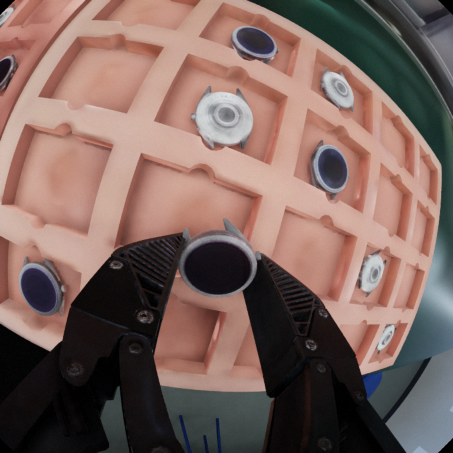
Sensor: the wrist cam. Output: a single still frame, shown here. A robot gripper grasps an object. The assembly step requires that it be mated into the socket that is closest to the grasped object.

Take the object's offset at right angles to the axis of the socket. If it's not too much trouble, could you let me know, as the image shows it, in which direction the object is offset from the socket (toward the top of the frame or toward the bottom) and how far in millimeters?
Toward the bottom of the frame, 21.2 mm
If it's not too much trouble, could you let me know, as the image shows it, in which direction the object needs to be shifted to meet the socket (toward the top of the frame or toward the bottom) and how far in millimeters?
Toward the top of the frame, 21.2 mm
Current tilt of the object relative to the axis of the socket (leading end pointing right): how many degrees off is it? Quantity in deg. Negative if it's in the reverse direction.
12
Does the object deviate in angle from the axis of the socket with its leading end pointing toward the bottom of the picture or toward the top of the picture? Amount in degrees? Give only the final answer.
up, 19°
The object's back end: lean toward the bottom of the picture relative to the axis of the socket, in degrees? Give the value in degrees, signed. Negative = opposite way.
19
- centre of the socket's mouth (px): (189, 221)
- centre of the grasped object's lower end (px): (217, 259)
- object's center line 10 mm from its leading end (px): (217, 270)
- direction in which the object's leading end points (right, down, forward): [-0.03, -0.42, 0.91]
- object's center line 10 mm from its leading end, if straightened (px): (221, 264)
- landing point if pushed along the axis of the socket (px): (213, 254)
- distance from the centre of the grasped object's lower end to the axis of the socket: 25.5 mm
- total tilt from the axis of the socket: 23°
